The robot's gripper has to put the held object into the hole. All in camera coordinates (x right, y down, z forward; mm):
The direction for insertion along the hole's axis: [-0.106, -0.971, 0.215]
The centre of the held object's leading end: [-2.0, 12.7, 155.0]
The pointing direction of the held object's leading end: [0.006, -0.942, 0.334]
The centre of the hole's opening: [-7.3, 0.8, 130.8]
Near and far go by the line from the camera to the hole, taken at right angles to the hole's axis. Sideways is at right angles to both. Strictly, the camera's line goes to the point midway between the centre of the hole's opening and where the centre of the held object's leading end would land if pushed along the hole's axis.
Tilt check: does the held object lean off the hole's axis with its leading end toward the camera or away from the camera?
away
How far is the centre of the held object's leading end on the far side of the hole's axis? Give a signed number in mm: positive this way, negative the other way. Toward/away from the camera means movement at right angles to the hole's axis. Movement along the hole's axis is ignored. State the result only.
26.1
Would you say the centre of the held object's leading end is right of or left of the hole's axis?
right
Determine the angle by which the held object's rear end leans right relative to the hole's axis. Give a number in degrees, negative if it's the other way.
-6.5
